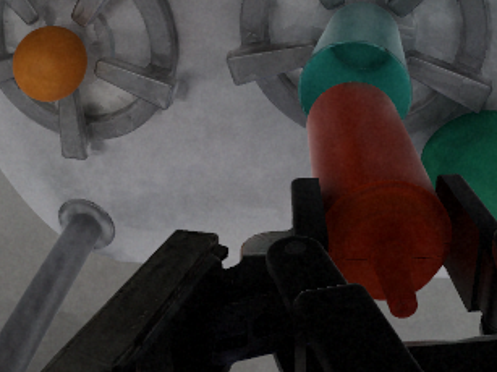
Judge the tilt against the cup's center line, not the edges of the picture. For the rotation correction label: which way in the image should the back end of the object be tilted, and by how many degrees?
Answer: Left, 8.5°

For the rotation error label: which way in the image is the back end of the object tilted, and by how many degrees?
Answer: Right, 8.5°

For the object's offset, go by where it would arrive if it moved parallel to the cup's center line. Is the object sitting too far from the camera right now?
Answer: No

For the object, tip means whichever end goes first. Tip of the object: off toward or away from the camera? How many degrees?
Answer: Away, 9.5°
